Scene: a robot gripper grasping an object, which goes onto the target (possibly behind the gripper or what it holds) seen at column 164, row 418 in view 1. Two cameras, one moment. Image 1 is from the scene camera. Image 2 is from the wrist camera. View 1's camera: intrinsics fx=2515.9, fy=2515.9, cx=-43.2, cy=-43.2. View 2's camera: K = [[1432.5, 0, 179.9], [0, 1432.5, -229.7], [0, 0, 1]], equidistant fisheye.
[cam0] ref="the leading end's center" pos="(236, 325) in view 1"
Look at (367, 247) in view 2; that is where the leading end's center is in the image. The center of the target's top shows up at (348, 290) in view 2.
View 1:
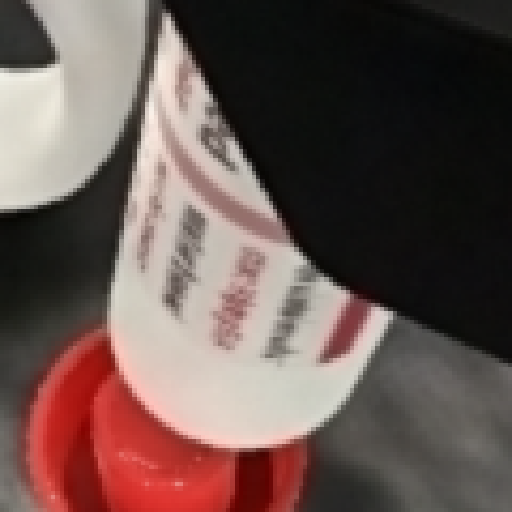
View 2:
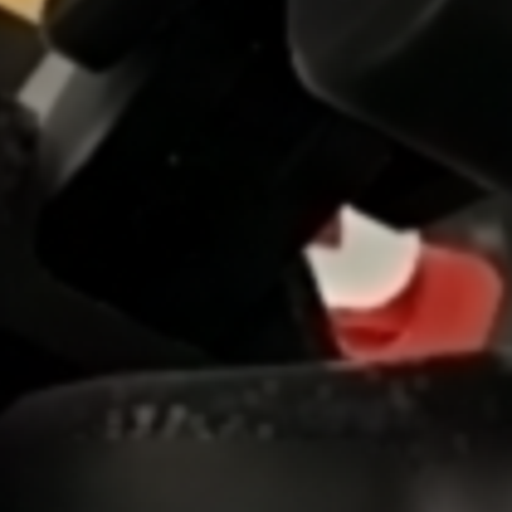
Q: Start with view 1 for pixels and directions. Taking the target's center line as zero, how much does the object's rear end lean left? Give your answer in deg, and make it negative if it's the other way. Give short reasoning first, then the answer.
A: Leading end at (236, 325)
10 mm back along its center line: (254, 277)
If it were straight, that would be at (237, 269)
The difference has a component of 16.2 px right
At about 16.23 px/mm, that's 16.2 / 16.23 = 1.0 mm
Its rear end leans asin(1.0 / 10) = 6° that way, so its leading end points left
Answer: -6

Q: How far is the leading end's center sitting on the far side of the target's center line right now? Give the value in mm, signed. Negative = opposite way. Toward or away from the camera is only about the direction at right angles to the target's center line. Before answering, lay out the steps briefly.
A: View 1: leading end at (236, 325), target at (164, 418)
View 2: leading end at (367, 247), target at (348, 290)
Let g be the gap along the axis, d the offset away from view 1's camera, and s the offset to the right in view 1
s ≈ 4.8 mm
In view 1 it looks 5.8 mm out along the axis: 0.31 g + 0.95 d - 0.04 s = 5.8
In view 2 it looks -1.4 mm out along the axis: 0.64 g + 0.13 d - 0.76 s = -1.4
Solving: g = 2.4 mm, d = 5.5 mm
Answer: +5.5

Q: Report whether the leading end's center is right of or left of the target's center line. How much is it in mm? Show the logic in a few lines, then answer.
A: Leading end at (236, 325), target at (164, 418)
Gap along the axis ≈ 2.4 mm
Pushed straight on, it lands at (236, 338)
Its miss has a component of 73.1 px right
Scale that way ≈ 15.23 px/mm
Offset = 73.1 / 15.23 = 4.8 mm
Answer: Right, 4.8 mm

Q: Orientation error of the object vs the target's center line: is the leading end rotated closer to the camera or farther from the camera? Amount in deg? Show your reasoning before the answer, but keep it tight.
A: If it were straight, the object would be seen about 20° from end-on
It's seen about 18° from end-on
Its rear end leans 20 - 18 = 2° closer to the camera, so its leading end points farther from the camera
Answer: Farther, 2 degrees

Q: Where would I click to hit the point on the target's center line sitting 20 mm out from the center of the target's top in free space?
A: (158, 311)

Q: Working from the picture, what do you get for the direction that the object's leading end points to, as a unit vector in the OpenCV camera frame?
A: [-0.01, 0.43, 0.90]

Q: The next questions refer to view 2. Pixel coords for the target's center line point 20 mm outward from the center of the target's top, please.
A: (250, 271)

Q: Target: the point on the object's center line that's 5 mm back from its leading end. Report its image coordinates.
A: (347, 244)

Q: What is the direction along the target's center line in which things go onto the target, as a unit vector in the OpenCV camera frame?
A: [0.71, 0.37, 0.59]

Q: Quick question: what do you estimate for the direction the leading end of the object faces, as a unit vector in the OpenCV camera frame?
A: [0.64, 0.35, 0.68]

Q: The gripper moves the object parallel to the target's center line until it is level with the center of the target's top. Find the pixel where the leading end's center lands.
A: (378, 250)
